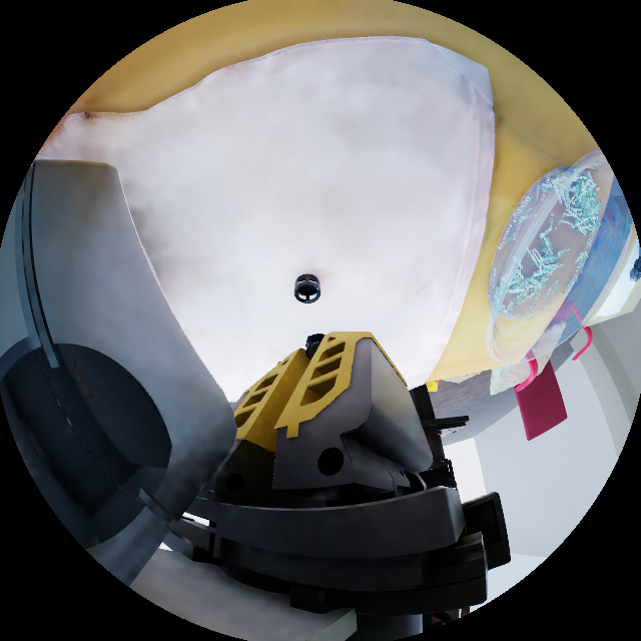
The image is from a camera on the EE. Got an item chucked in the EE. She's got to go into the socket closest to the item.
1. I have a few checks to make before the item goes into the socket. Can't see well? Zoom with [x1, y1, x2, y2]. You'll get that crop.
[270, 270, 380, 380]
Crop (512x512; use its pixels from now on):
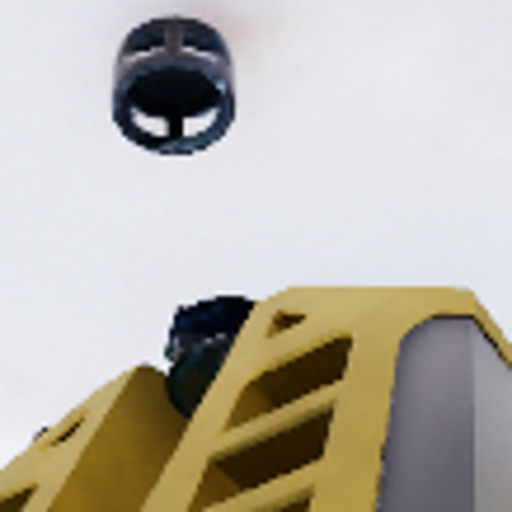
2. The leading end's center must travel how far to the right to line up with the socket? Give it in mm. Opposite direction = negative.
-6.5
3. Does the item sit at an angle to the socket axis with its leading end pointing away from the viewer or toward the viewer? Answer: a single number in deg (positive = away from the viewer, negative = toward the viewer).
7
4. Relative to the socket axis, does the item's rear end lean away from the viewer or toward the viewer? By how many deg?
7° toward
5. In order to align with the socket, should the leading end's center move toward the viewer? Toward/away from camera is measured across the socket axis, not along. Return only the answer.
yes
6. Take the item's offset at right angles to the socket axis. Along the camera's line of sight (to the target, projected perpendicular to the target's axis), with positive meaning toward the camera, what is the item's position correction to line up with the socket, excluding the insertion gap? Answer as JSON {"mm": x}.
{"mm": 3.5}
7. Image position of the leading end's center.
(229, 339)
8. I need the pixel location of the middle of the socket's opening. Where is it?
(173, 111)
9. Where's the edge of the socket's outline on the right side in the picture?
(226, 111)
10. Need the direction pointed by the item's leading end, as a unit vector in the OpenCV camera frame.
[0.00, -0.63, 0.78]
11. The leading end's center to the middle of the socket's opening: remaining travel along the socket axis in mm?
34.0 mm
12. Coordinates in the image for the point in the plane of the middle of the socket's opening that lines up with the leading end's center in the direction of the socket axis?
(223, 132)
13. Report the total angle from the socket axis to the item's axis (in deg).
7
